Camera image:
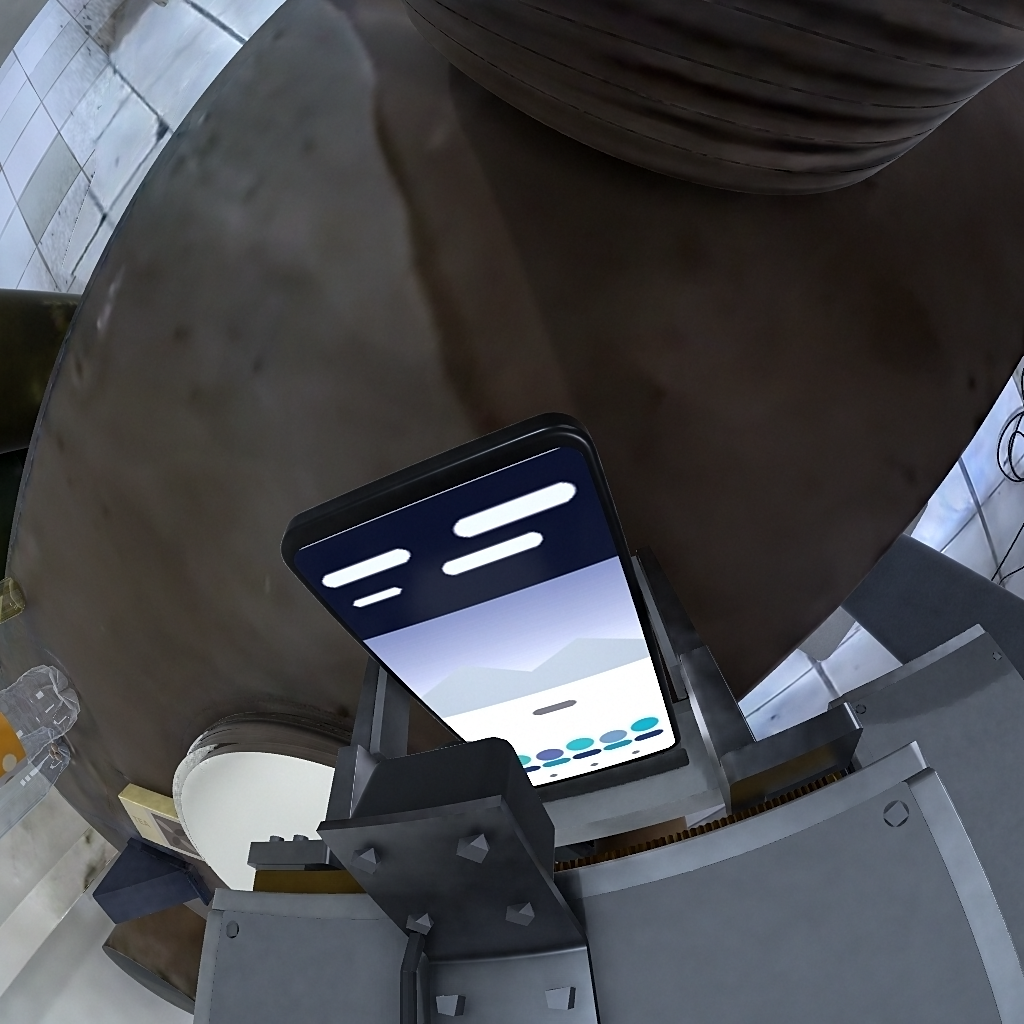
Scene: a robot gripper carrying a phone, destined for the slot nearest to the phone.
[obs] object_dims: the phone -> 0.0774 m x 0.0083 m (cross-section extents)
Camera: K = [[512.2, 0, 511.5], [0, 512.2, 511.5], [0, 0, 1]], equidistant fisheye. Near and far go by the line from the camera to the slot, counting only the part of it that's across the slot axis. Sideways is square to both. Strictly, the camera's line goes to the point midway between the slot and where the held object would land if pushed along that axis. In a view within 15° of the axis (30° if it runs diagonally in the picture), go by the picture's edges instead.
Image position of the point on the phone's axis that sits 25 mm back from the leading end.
(584, 745)

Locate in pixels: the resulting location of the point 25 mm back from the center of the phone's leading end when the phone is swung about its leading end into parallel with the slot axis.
(584, 742)

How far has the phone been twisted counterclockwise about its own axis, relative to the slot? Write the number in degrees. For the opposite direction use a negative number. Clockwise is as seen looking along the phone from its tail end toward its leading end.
+1.5

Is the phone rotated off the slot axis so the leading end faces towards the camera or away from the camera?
Away

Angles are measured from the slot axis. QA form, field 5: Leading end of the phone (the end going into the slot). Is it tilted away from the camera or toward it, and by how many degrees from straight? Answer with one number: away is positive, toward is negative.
3.4°

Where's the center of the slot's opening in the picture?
(602, 780)

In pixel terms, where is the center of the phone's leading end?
(598, 765)

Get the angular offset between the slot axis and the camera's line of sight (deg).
25.6

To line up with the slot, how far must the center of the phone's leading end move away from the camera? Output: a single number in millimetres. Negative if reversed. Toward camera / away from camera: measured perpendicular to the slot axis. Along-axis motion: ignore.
-7

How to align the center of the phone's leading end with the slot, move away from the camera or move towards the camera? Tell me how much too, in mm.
7 mm towards

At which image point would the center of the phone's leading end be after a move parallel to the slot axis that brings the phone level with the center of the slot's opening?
(599, 767)
